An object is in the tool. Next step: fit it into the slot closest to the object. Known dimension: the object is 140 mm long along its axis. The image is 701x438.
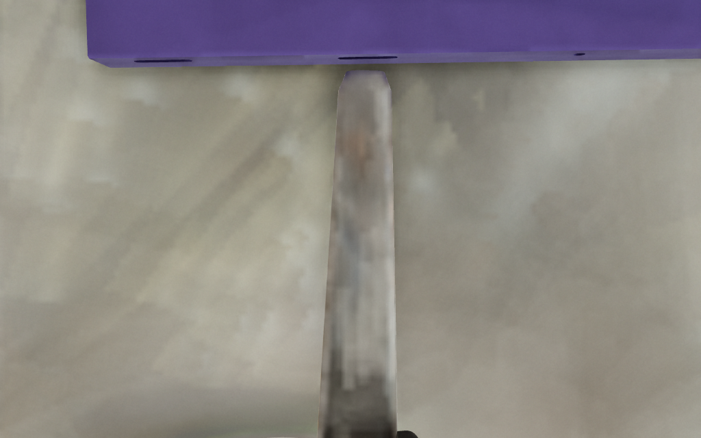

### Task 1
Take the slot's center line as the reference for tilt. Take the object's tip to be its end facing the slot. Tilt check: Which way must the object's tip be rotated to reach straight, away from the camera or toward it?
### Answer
The tip must be rotated 11° toward the camera.
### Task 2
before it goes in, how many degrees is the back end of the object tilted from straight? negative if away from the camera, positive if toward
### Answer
+11°
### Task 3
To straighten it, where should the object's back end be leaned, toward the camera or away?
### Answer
It should be leaned away from the camera.
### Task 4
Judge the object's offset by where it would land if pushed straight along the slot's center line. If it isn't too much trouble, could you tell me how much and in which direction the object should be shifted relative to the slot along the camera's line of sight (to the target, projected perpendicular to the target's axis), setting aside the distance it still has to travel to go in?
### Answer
1.6 mm toward the camera
